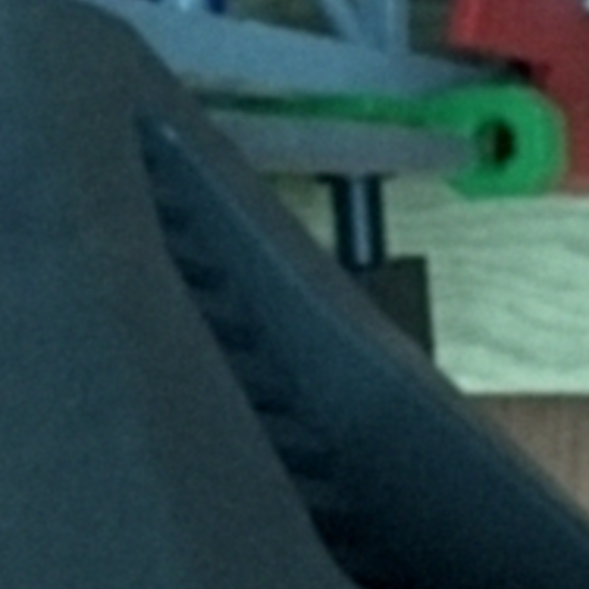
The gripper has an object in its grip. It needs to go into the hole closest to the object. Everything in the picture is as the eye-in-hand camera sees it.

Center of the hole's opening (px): (488, 142)
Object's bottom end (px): (469, 153)
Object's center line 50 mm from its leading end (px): (298, 145)
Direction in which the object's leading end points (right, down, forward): [0.48, 0.15, 0.87]
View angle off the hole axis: 23°
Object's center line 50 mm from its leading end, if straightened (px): (294, 136)
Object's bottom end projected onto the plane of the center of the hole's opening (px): (501, 156)
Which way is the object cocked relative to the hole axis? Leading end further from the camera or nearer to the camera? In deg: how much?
Further, 1°
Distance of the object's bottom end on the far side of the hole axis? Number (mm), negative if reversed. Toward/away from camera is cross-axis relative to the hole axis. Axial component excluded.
-2
